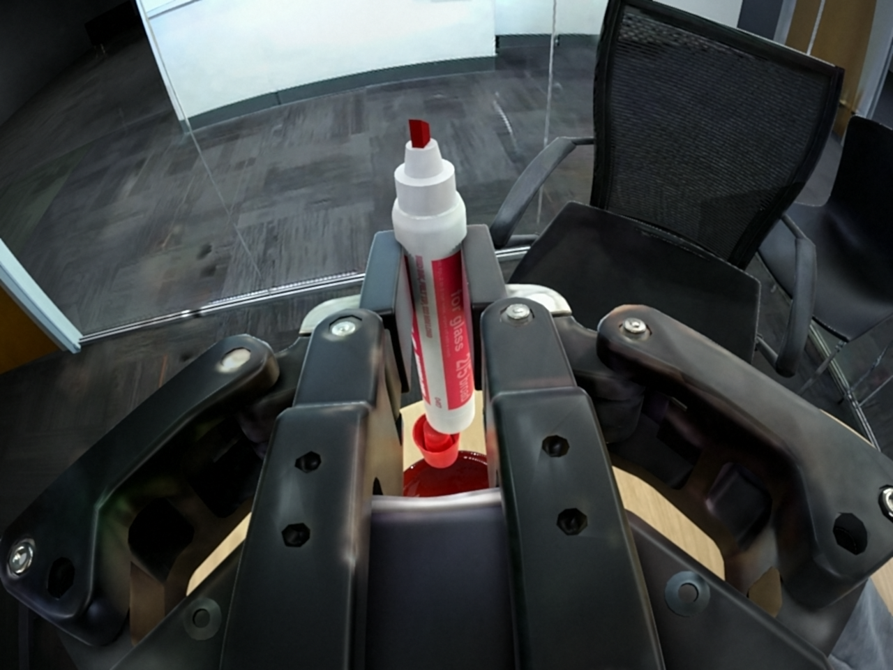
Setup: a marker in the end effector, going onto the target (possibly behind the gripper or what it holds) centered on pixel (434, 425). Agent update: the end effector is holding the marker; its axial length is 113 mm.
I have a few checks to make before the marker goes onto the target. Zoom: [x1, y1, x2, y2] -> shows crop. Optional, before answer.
[400, 350, 500, 450]
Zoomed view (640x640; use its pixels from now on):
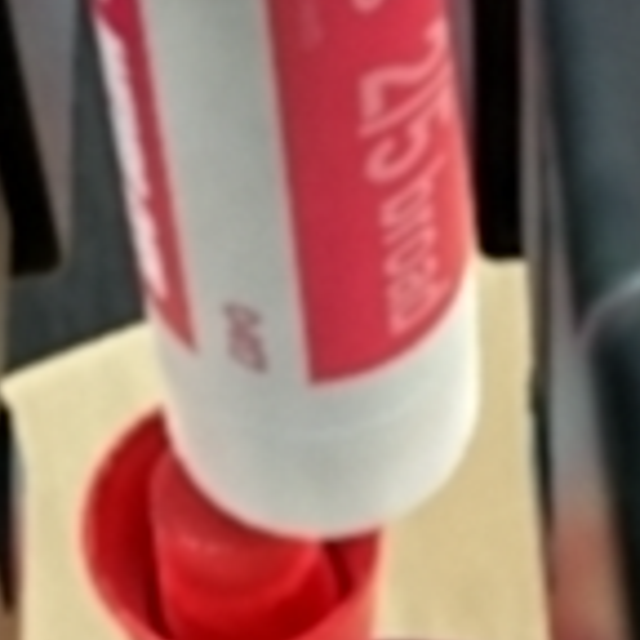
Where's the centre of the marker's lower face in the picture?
[323, 406]
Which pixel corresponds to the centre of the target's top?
[223, 485]
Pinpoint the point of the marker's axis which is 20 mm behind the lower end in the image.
[302, 217]
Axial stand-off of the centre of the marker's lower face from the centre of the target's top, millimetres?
3 mm
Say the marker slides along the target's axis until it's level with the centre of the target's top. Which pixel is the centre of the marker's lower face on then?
[326, 428]
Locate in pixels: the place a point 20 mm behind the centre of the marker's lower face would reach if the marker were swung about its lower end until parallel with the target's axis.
[299, 240]
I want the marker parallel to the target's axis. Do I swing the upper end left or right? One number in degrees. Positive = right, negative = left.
-1
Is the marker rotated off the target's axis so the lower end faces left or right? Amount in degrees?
1° left
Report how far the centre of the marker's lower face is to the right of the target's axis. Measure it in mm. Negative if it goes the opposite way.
7
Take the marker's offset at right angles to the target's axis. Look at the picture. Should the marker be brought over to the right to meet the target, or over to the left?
left
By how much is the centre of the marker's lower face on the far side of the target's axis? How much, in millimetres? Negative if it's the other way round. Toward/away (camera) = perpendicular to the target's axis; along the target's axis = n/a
3
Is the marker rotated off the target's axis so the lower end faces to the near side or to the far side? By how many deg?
4° to the near side
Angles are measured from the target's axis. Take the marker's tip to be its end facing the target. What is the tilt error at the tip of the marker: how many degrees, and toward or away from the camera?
4° toward the camera
